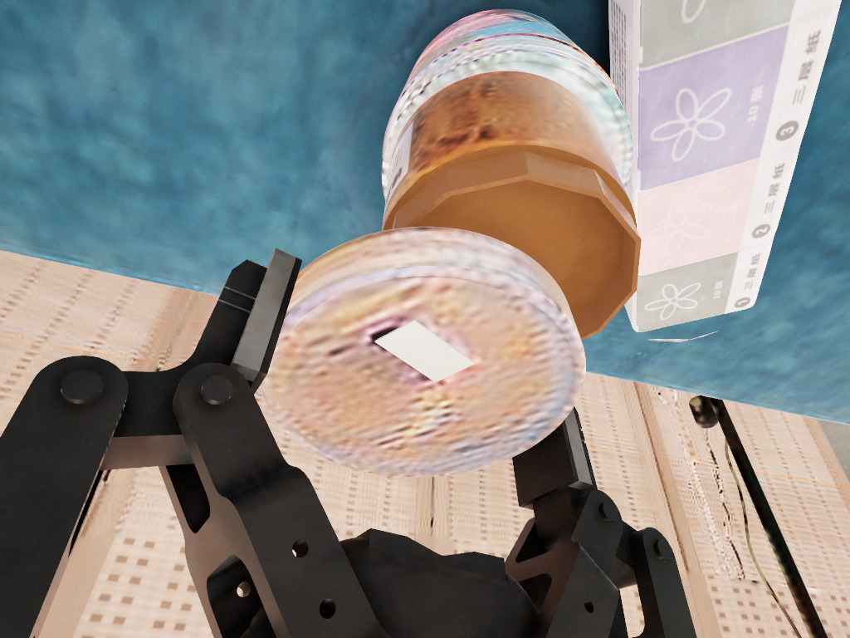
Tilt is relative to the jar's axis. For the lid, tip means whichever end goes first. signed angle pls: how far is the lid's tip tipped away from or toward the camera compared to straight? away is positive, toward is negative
+6°
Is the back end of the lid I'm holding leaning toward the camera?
Yes.
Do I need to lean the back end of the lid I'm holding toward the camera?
No.
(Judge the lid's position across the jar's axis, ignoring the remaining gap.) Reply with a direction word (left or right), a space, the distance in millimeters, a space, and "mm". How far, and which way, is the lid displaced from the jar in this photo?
left 25.4 mm
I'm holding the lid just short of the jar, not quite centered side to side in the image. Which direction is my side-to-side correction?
Rightward.
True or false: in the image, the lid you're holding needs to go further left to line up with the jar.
False
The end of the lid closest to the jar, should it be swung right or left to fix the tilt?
It should be swung right.
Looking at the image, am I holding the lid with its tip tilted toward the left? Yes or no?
Yes
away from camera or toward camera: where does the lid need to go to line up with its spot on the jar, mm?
toward camera, 4.3 mm
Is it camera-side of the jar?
No.
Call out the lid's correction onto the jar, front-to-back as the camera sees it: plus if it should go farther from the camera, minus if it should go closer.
-4.3 mm
